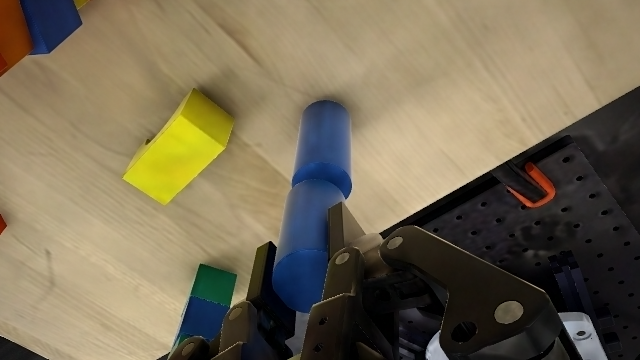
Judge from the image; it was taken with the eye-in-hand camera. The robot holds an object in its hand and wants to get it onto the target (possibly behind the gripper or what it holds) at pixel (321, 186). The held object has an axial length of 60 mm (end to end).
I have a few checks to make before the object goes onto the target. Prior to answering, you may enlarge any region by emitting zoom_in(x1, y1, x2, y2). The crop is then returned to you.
zoom_in(190, 130, 420, 360)
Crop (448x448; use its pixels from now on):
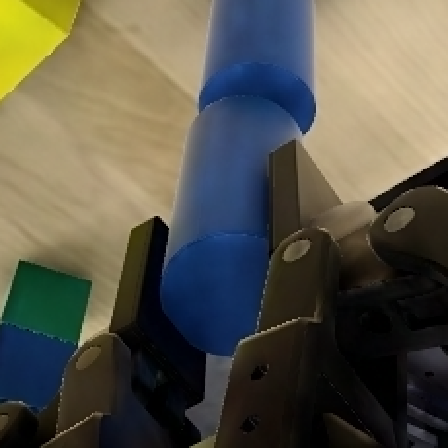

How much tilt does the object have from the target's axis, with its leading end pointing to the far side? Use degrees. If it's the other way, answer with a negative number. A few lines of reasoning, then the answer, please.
Leading end at (244, 149)
50 mm back along its center line: (238, 268)
If it were straight, that would be at (232, 311)
The difference has a component of 38.5 px to the near side
At about 3.29 px/mm, that's 38.5 / 3.29 = 11.7 mm
Its rear end leans asin(11.7 / 50) = 14° that way, so its leading end points to the far side
Answer: 14

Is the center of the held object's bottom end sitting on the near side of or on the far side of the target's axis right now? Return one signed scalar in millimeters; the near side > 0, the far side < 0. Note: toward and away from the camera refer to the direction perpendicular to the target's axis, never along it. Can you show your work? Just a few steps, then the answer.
Leading end at (244, 149), target at (256, 110)
Gap along the axis ≈ 8.9 mm
Pushed straight on, it lands at (246, 125)
Its miss has a component of 16.1 px to the far side
Scale that way ≈ 3.08 px/mm
Offset = 16.1 / 3.08 = 5.2 mm
Answer: -5.2

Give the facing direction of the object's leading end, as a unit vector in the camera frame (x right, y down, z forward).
[0.02, -0.42, 0.91]
